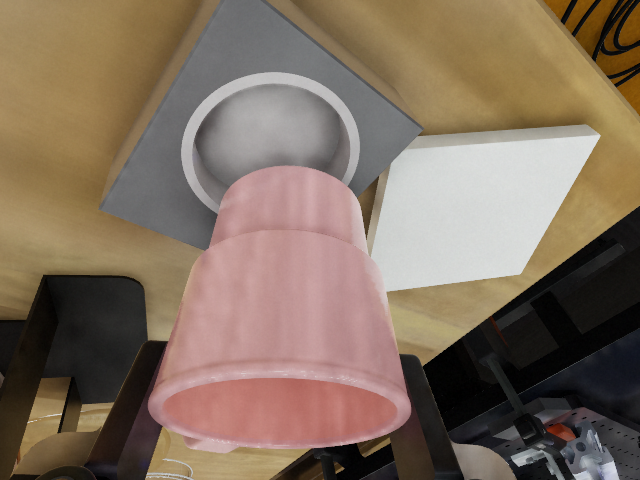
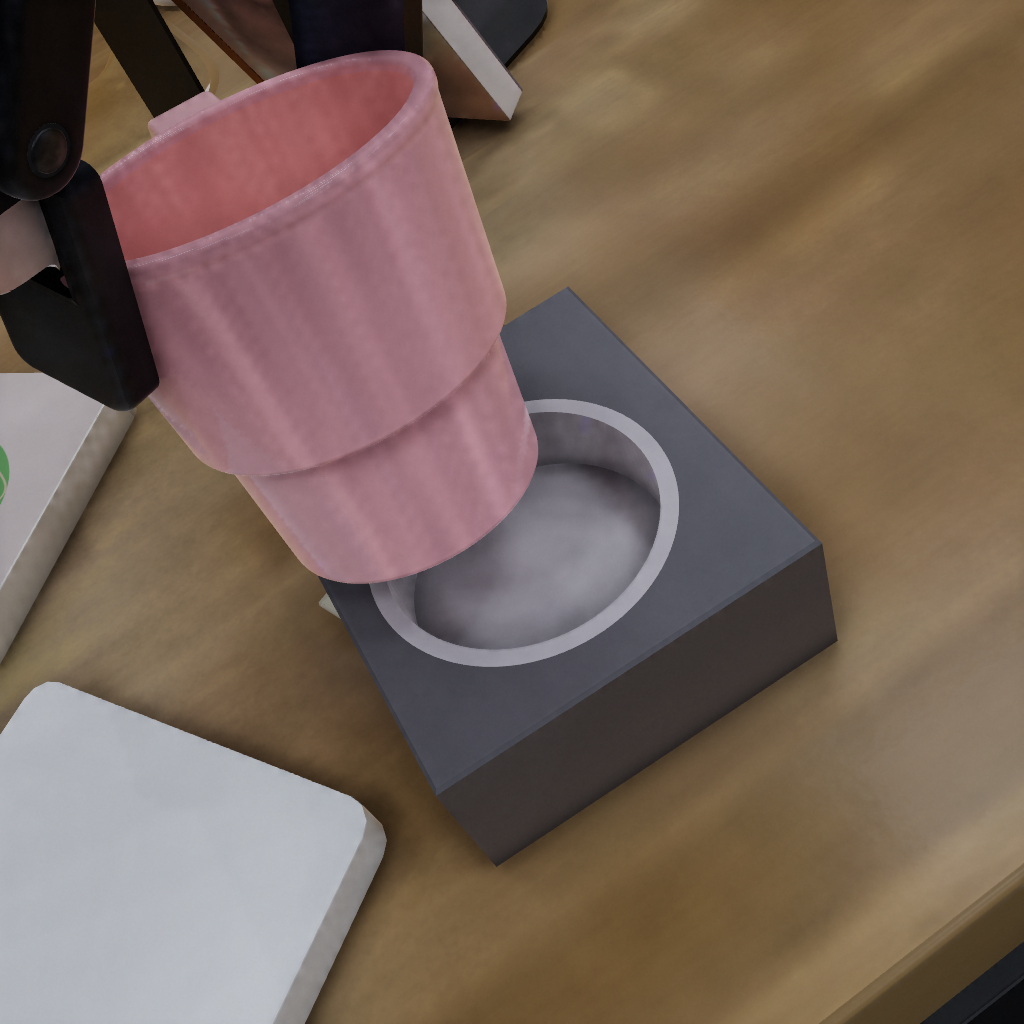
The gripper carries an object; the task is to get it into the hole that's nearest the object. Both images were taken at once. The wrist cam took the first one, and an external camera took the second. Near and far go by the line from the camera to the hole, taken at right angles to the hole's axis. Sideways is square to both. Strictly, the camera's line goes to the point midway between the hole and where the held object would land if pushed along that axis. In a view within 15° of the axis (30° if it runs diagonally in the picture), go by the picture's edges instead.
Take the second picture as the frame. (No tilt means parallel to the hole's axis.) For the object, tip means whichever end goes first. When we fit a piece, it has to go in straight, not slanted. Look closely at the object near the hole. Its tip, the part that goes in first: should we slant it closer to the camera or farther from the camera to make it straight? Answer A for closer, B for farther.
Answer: B
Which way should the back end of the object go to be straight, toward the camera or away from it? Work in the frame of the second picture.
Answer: Toward the camera, by 13°.
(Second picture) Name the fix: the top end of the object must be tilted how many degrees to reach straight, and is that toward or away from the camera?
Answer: 13 degrees toward the camera
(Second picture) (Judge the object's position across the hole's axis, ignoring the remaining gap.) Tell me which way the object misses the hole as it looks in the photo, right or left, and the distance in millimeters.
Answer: Left, 13.2 millimeters
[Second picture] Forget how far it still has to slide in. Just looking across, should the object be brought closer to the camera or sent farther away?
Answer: closer
